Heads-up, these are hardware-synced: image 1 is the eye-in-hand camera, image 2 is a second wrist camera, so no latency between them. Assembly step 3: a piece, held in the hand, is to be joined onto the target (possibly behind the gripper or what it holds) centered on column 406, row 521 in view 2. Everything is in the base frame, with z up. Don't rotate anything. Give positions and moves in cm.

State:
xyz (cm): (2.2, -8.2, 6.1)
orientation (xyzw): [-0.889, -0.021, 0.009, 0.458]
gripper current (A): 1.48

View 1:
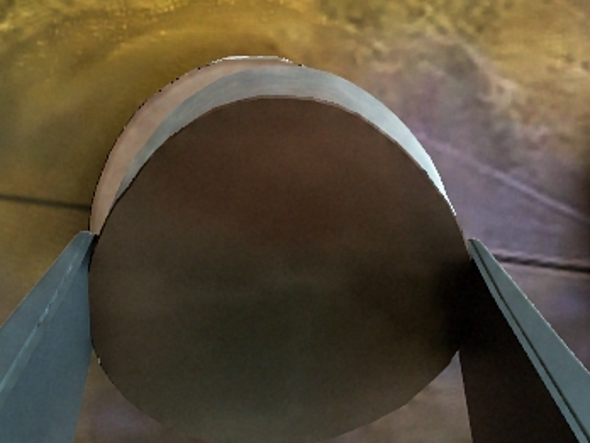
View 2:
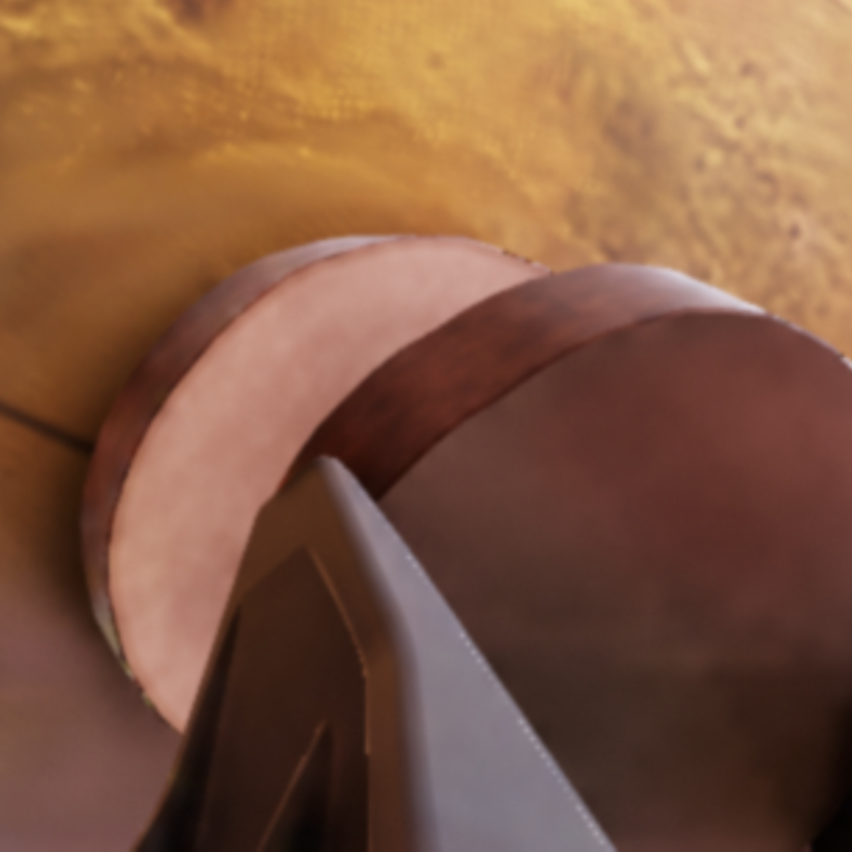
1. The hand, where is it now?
(2.2, -8.2, 6.1)
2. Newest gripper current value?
1.48 A
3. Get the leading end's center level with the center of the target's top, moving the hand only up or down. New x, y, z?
(2.2, -8.2, 4.0)
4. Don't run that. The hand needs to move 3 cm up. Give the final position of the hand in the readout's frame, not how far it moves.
(2.2, -8.2, 9.1)
